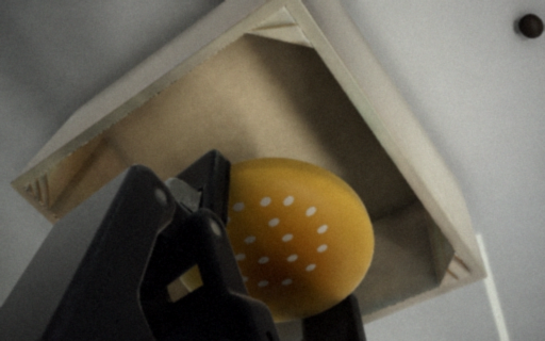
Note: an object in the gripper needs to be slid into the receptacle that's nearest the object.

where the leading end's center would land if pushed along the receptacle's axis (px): x=276, y=212
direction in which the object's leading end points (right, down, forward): [0.00, -0.56, 0.83]
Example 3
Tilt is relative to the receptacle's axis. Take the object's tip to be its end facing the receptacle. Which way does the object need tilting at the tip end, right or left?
Right
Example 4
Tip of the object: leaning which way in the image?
Left
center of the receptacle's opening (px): x=246, y=230
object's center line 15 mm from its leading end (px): x=271, y=267
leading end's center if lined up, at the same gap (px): x=239, y=254
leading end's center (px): x=271, y=236
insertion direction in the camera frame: [0.12, -0.54, 0.83]
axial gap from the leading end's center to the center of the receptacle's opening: 14 mm
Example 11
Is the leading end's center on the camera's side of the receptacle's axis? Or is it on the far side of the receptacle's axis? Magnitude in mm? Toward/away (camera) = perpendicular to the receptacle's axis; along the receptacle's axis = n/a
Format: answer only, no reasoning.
camera's side, 12 mm
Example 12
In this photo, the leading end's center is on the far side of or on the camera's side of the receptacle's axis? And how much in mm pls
camera's side, 12 mm
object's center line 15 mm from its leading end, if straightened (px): x=266, y=266
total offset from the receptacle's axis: 15 mm
